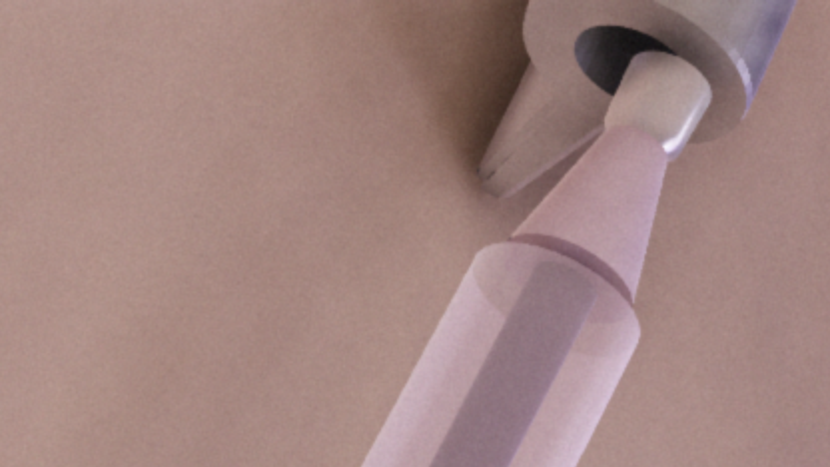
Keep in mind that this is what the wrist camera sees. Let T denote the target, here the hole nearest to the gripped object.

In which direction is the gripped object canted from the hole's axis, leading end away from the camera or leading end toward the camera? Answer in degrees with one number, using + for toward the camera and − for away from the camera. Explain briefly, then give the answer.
If it were straight, the gripped object would be seen about 57° from end-on
It's seen about 56° from end-on
Its back end leans 57 - 56 = 1° toward the camera, so its leading end points away from the camera
Answer: -1

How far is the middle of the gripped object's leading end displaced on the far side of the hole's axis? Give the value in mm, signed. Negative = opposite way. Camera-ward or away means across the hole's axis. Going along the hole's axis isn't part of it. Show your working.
Leading end at (670, 82), hole at (633, 68)
Gap along the axis ≈ 1.1 mm
Pushed straight in, it lands at (676, 67)
Its miss has a component of 19.0 px toward the camera
Scale that way ≈ 9.51 px/mm
Offset = 19.0 / 9.51 = 2.0 mm
Answer: -2.0

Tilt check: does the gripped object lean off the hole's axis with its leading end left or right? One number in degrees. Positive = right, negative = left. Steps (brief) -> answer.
Leading end at (670, 82)
20 mm back along its center line: (525, 358)
If it were straight, that would be at (538, 368)
The difference has a component of 15.5 px left
At about 18.2 px/mm, that's 15.5 / 18.2 = 0.9 mm
Its back end leans asin(0.9 / 20) = 3° that way, so its leading end points right
Answer: 3

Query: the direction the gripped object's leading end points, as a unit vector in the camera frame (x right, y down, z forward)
[0.43, -0.83, 0.35]

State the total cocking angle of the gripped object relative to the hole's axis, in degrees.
3 degrees
